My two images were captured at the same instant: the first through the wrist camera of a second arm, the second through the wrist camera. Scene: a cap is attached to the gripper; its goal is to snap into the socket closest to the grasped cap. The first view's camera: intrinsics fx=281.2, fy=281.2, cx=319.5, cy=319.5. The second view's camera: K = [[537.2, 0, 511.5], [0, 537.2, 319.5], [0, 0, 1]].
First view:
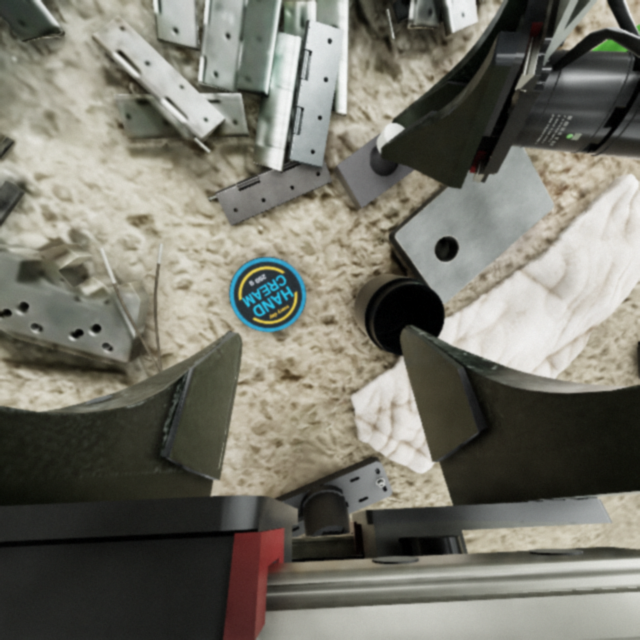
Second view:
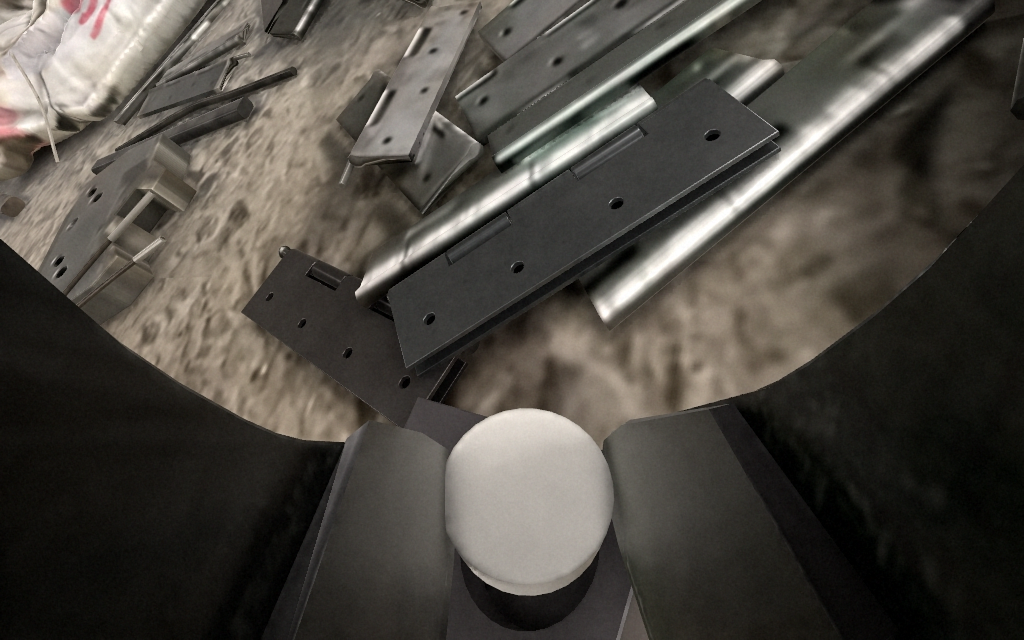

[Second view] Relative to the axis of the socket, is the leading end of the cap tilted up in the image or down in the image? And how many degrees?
down, 11°

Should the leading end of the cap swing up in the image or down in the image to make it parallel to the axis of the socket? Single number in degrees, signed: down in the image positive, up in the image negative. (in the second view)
-11

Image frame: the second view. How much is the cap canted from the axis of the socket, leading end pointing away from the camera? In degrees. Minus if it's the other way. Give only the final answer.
22

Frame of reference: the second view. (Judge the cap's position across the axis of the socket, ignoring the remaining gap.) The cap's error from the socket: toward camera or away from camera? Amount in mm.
Toward camera, 4 mm.

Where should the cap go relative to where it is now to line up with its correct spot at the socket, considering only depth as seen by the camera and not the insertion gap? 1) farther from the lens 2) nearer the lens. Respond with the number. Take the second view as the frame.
1
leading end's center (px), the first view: (389, 147)
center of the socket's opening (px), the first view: (384, 159)
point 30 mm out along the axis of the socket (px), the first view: (395, 149)
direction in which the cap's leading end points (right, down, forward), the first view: [-0.31, 0.14, 0.94]
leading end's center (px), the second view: (527, 509)
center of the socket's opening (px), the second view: (526, 542)
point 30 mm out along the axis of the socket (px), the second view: (449, 512)
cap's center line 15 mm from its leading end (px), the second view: (525, 487)
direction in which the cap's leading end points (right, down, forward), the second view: [0.04, 0.55, 0.83]
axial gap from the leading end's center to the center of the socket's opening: 12 mm
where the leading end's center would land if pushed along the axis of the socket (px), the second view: (553, 522)
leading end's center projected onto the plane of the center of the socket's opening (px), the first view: (385, 151)
